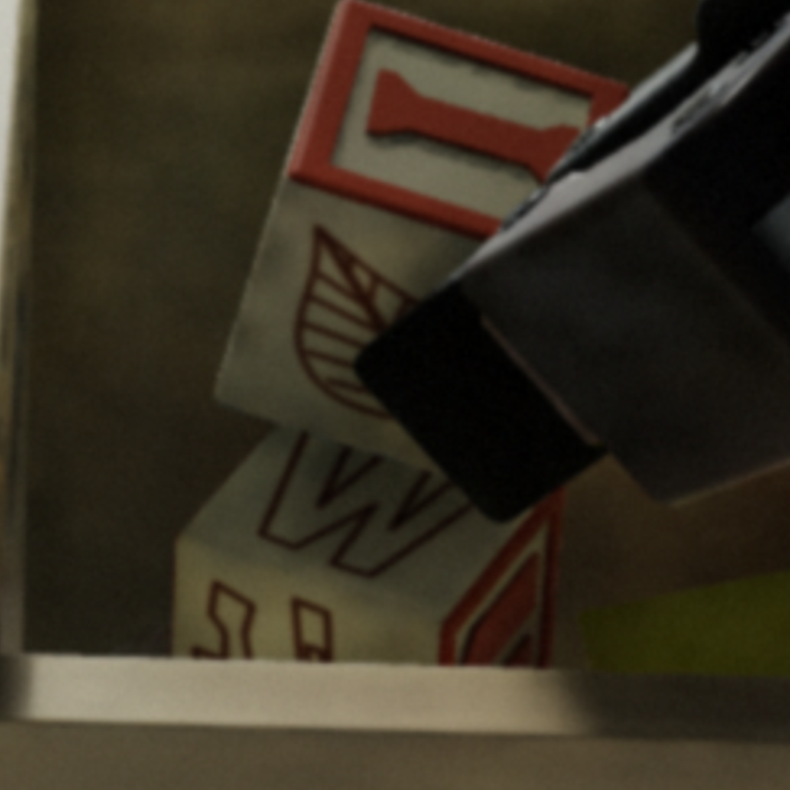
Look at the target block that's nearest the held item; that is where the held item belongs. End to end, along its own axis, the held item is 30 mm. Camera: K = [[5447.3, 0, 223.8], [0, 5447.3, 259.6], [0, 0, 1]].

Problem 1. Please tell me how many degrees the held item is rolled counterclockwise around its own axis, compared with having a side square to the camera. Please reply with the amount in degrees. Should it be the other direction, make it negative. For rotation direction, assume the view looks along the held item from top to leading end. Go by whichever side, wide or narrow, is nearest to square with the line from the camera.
3

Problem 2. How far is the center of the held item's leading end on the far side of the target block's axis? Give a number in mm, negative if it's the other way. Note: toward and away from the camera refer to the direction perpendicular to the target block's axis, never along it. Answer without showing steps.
-0.3

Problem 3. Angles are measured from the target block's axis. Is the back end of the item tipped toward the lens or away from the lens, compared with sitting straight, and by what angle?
Toward the lens, 7°

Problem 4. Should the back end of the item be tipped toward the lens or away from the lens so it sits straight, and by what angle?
Away from the lens, 7°

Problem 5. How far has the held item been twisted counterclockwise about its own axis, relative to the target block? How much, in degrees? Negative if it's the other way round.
16

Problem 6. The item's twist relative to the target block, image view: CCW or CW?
CCW

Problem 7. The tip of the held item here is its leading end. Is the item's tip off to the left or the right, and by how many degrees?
The left, 12°

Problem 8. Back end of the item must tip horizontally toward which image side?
Left

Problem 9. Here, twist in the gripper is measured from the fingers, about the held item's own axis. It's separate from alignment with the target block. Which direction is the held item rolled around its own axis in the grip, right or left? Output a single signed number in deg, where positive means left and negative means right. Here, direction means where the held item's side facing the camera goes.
-21

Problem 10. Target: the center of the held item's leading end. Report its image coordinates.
(384, 355)

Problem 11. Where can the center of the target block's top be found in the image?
(373, 500)

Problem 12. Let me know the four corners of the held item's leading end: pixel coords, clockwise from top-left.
(268, 216), (552, 307), (505, 501), (209, 406)

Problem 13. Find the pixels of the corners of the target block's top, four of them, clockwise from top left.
(303, 383), (571, 468), (446, 625), (170, 533)

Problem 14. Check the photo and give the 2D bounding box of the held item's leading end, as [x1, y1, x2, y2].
[209, 216, 552, 501]

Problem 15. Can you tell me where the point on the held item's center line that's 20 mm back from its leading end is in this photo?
(437, 206)

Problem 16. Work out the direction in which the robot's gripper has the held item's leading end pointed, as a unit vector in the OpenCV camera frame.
[-0.23, 0.73, 0.65]

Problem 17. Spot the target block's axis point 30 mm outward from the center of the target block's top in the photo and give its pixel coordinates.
(389, 252)

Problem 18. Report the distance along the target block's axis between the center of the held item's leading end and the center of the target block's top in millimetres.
17.9 mm

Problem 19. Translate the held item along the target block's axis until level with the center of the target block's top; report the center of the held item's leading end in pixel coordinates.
(375, 502)

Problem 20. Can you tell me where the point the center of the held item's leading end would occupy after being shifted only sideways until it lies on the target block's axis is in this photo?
(382, 354)
